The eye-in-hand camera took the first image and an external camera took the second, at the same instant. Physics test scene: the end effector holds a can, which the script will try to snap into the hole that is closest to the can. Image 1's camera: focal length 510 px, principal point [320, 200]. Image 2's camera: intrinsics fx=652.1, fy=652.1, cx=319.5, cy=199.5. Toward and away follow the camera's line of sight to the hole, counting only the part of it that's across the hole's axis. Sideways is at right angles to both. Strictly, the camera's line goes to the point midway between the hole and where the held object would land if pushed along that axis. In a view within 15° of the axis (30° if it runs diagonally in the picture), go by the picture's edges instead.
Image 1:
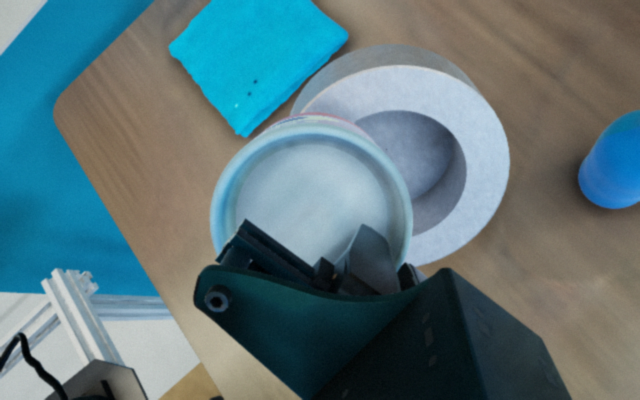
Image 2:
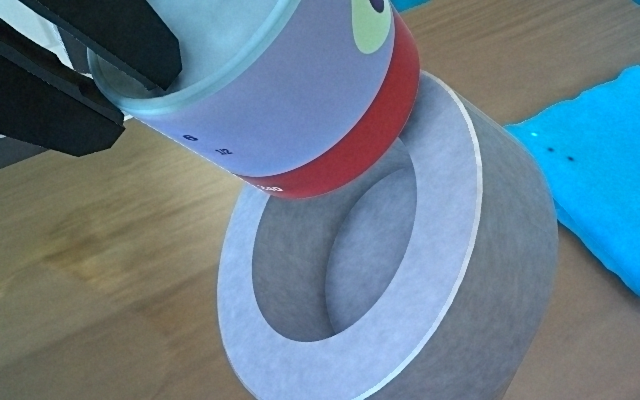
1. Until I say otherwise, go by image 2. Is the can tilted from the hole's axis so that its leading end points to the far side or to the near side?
far side

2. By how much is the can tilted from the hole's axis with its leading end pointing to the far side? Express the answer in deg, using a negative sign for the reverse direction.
14

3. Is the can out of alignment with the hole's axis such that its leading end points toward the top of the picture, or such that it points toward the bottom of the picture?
down

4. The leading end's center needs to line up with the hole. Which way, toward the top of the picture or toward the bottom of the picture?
down

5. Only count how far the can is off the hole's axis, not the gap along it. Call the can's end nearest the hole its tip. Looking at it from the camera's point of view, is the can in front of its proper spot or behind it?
behind

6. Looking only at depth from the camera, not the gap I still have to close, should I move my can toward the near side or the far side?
Toward the near side.
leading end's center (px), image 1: [314, 186]
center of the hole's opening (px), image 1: [392, 179]
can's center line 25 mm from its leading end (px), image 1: [312, 201]
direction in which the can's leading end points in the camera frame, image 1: [0.01, -0.26, 0.97]
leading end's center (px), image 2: [318, 97]
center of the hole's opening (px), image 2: [325, 226]
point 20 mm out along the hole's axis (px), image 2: [272, 202]
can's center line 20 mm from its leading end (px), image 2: [280, 61]
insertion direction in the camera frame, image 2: [0.71, 0.35, 0.61]
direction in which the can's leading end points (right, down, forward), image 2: [0.51, 0.36, 0.78]
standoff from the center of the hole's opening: 13.1 mm
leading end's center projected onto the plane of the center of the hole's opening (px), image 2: [349, 117]
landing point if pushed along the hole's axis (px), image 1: [315, 172]
